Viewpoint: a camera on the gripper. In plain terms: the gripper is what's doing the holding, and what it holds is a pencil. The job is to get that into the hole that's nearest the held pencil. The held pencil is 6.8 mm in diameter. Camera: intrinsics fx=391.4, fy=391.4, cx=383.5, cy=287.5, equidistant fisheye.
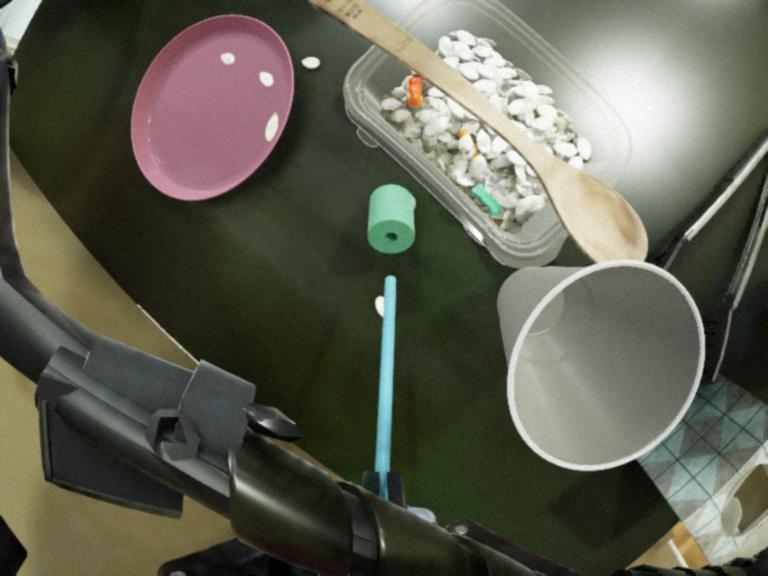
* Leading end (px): [390, 278]
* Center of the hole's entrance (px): [391, 237]
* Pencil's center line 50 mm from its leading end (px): [387, 349]
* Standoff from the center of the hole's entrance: 30.5 mm
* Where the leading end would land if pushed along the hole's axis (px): [391, 244]
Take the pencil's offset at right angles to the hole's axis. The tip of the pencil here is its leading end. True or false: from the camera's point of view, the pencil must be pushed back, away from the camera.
False
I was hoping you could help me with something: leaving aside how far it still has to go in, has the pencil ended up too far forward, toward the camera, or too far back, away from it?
back
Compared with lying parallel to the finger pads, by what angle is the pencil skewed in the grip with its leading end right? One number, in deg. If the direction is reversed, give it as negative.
0
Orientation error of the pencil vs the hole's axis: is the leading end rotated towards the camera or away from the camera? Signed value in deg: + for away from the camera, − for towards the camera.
-1
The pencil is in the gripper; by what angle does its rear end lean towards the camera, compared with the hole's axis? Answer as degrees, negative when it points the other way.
-1
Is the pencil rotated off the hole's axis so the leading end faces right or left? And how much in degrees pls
Right, 1°
